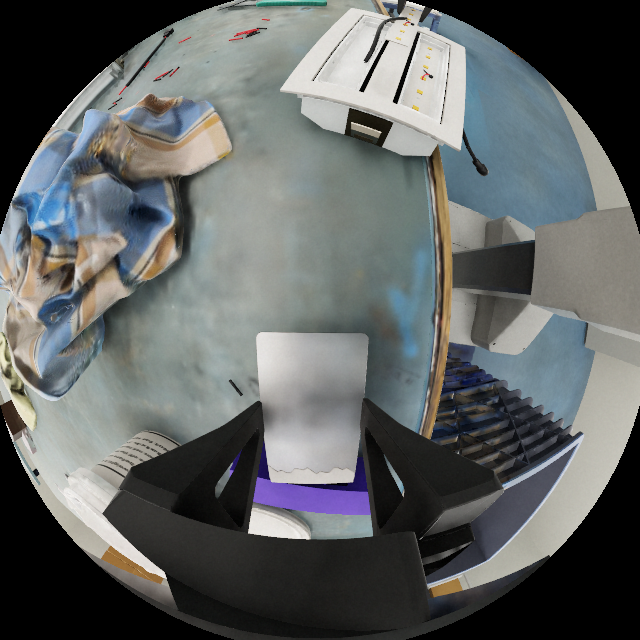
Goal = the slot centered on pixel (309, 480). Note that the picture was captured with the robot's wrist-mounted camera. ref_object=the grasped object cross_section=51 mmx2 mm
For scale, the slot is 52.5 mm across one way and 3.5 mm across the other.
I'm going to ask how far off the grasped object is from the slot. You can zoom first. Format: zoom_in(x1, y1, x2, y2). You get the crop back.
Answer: zoom_in(200, 300, 450, 550)
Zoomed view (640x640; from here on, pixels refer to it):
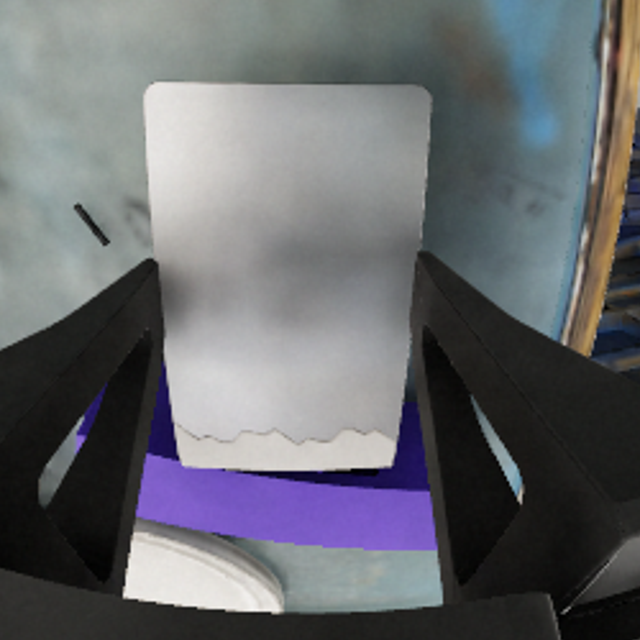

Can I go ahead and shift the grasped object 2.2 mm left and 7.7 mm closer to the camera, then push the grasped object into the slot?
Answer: No. That move goes the wrong way. Tilt the grasped object's rear end 13° right, pivoting on its leading end. Move the grasped object 2.2 mm left and 7.7 mm farther from the camera. Then slide it straight in.

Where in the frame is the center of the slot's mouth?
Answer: [279, 461]

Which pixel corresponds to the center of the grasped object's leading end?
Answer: [286, 468]

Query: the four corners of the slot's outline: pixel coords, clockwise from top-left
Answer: [178, 438], [377, 467], [379, 476], [176, 447]

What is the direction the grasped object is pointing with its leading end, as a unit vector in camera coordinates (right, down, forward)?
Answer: [-0.02, 0.99, 0.13]

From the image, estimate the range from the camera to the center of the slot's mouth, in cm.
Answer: 16.1 cm

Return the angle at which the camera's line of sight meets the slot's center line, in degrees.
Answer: 41

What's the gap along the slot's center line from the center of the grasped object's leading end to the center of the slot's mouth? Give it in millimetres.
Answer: 7.1 mm

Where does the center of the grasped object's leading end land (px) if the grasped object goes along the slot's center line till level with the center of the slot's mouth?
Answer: [280, 484]

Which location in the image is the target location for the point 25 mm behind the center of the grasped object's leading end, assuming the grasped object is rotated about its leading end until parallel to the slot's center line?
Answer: [311, 400]
